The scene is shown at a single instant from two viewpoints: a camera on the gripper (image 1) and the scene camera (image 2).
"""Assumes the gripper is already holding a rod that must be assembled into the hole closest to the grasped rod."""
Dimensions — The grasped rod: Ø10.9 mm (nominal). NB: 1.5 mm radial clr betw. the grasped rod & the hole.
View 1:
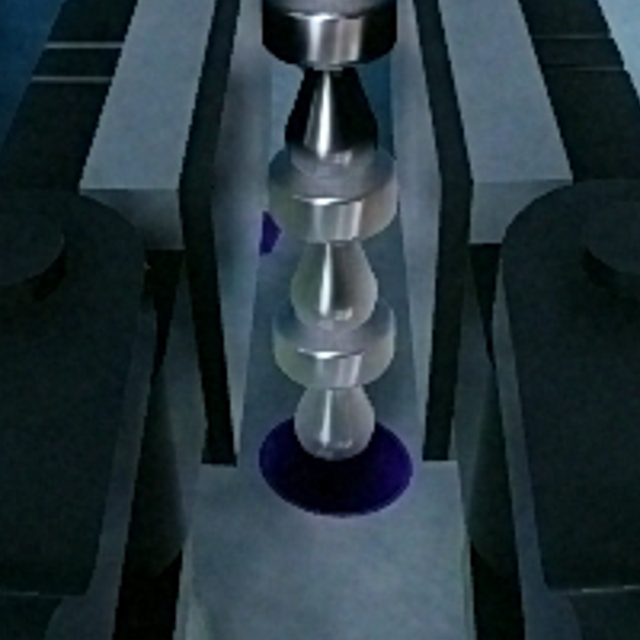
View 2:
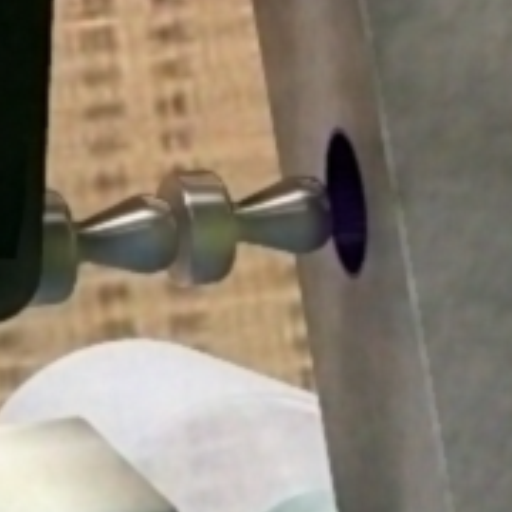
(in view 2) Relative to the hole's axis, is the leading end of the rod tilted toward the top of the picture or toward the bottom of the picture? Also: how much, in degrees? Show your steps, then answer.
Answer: Leading end at [324, 211]
20 mm back along its center line: [128, 236]
If it were straight, that would be at [122, 234]
The difference has a component of 2.0 px toward the bottom of the picture
At about 10.5 px/mm, that's 2.0 / 10.5 = 0.2 mm
Its back end leans asin(0.2 / 20) = 1° that way, so its leading end points toward the top of the picture
Answer: 1° up
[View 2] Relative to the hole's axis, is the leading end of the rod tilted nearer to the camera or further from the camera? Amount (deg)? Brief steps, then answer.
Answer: Leading end at [324, 211]
20 mm back along its center line: [128, 236]
If it were straight, that would be at [122, 234]
The difference has a component of 4.7 px nearer to the camera
At about 2.11 px/mm, that's 4.7 / 2.11 = 2.2 mm
Its back end leans asin(2.2 / 20) = 6° that way, so its leading end points further from the camera
Answer: 6° further
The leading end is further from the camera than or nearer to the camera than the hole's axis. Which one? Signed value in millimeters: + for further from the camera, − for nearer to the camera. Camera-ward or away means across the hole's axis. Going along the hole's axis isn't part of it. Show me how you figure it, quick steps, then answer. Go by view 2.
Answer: View 2: leading end at [324, 211], hole at [345, 203]
View 1: leading end at [334, 441], hole at [335, 461]
Let g be the gap along the axis, d the offset away from view 2's camera, and s the offset downward in view 2
s ≈ 0.6 mm
In view 2 it looks 2.2 mm out along the axis: 0.97 g + 0.26 d = 2.2
In view 1 it looks -0.4 mm across the axis (right is positive): 0.98 d - 0.22 s = -0.4
Solving: g = 2.3 mm, d = -0.3 mm
Answer: -0.3
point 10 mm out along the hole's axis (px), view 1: [347, 386]
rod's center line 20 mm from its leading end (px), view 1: [333, 276]
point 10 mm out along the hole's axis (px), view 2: [246, 214]
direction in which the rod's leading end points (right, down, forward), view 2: [0.90, -0.10, 0.41]
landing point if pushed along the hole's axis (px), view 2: [347, 208]
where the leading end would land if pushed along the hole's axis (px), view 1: [331, 457]
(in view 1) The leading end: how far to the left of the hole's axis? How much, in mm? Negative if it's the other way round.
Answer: 0.4
